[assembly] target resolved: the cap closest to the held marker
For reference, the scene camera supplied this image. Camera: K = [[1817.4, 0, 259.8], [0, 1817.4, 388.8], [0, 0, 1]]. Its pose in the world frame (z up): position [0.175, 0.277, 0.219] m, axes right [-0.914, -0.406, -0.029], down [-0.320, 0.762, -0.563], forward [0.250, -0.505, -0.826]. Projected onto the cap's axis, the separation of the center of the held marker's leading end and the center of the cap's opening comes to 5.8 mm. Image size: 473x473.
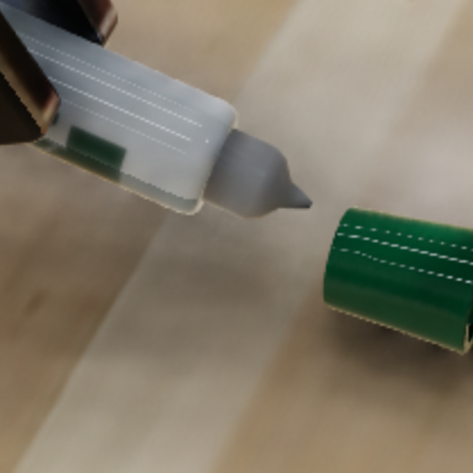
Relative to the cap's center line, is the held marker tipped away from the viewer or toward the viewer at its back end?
toward
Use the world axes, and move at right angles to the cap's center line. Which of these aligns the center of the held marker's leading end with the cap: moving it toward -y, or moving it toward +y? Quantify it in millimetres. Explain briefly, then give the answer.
Move toward the bottom of the picture ≈ 6.1 mm, along [-0.06, 0.79, -0.61]
Move away from the viewer ≈ 0.2 mm, along [0.04, -0.61, -0.79]
y: 6.1 × 0.79 + 0.2 × -0.61 = 4.7 mm
So: +y, 4.7 mm
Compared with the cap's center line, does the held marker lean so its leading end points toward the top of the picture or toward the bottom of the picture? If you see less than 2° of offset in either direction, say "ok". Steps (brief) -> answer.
Leading end at [311, 205]
30 mm back along its center line: [124, 122]
If it were straight, that would be at [122, 157]
The difference has a component of 33.0 px toward the top of the picture
At about 6.77 px/mm, that's 33.0 / 6.77 = 4.9 mm
Its back end leans asin(4.9 / 30) = 9° that way, so its leading end points toward the bottom of the picture
So: down
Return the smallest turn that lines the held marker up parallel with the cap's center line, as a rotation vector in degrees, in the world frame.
[-1, 14, 1]
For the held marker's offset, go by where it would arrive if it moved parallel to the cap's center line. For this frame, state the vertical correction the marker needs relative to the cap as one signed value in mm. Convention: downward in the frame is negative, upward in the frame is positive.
-6.1 mm
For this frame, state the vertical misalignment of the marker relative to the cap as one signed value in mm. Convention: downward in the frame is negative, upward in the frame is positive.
+6.1 mm
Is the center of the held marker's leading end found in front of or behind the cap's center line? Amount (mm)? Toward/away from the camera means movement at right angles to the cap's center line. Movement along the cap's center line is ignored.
in front, 0.2 mm
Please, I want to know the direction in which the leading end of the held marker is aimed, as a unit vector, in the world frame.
[-0.97, -0.06, -0.25]
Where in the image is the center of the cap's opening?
[338, 256]
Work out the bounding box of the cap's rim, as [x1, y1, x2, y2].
[323, 210, 353, 301]
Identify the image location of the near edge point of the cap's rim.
[329, 254]
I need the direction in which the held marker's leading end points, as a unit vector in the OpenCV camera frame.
[0.91, 0.41, -0.01]
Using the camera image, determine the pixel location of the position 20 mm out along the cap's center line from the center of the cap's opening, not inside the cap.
[211, 222]
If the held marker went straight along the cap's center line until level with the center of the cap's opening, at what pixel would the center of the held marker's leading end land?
[349, 215]
